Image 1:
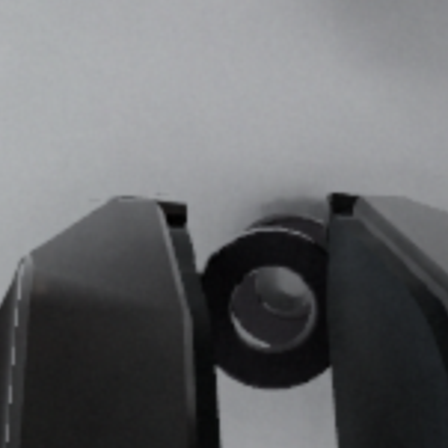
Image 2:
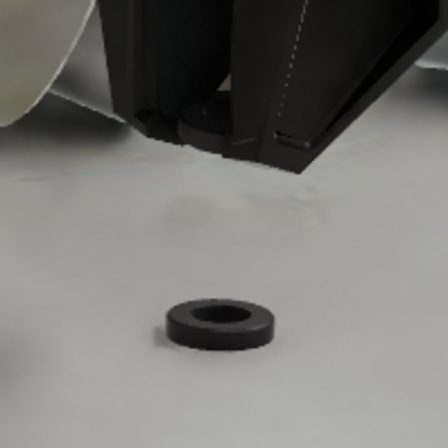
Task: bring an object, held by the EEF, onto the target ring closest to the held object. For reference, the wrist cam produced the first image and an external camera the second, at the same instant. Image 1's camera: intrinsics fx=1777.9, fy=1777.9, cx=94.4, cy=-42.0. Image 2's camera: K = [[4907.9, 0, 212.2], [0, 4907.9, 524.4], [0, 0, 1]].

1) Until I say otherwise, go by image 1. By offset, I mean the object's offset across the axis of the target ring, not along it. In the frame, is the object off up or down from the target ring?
up
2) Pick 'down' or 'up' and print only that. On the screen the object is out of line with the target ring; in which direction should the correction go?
down
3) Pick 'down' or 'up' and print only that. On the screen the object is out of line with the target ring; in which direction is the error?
up
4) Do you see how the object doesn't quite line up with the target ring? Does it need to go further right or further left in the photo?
It needs to go further right.
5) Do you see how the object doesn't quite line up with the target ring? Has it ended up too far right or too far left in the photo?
It's ended up too far left.
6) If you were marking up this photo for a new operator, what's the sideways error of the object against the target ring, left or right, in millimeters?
Left, 4.7 mm
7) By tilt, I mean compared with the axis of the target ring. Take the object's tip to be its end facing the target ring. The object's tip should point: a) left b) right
a
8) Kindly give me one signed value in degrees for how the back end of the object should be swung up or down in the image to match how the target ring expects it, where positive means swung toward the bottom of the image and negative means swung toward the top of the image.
+7°
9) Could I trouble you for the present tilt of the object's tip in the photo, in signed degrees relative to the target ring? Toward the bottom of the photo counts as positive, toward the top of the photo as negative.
+7°
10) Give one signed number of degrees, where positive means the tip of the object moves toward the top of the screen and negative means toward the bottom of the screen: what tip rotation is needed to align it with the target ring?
7
